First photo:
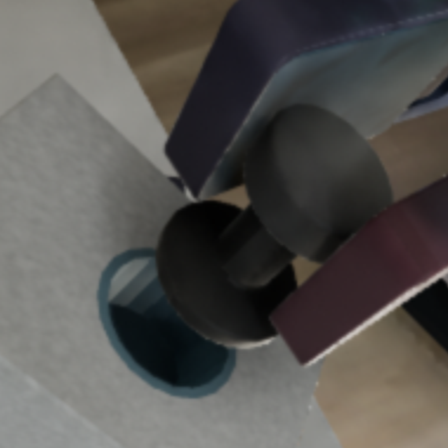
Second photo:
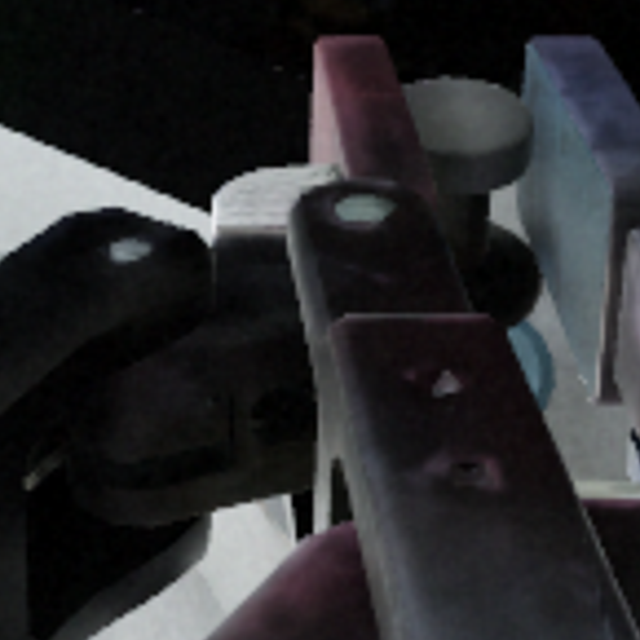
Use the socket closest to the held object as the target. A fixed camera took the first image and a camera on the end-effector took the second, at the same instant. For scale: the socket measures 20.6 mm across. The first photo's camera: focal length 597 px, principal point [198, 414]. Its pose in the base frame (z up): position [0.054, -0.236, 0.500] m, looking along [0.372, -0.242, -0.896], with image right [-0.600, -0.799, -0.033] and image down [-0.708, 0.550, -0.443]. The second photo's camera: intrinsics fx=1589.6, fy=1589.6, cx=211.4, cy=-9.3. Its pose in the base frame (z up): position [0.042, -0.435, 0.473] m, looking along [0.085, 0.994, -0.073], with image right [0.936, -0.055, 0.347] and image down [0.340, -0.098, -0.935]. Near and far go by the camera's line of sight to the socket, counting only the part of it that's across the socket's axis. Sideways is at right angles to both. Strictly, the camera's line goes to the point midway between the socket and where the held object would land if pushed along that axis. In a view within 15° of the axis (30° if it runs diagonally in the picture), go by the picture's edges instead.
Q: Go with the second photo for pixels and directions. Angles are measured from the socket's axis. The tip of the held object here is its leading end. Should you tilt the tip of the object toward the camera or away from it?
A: away
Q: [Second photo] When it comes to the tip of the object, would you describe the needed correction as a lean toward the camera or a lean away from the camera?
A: Away
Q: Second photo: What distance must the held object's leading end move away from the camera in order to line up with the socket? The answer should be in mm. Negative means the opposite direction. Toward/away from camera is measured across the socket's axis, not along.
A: -0.4
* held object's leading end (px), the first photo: [223, 279]
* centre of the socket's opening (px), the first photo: [172, 321]
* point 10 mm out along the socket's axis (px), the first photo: [214, 286]
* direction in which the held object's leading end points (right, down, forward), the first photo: [-0.47, 0.31, 0.82]
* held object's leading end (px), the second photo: [448, 286]
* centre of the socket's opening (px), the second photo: [447, 365]
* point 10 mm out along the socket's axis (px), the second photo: [450, 303]
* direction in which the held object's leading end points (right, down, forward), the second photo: [0.03, 0.90, 0.44]
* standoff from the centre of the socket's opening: 12.1 mm
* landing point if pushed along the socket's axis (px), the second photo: [445, 362]
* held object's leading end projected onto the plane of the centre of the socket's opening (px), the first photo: [170, 323]
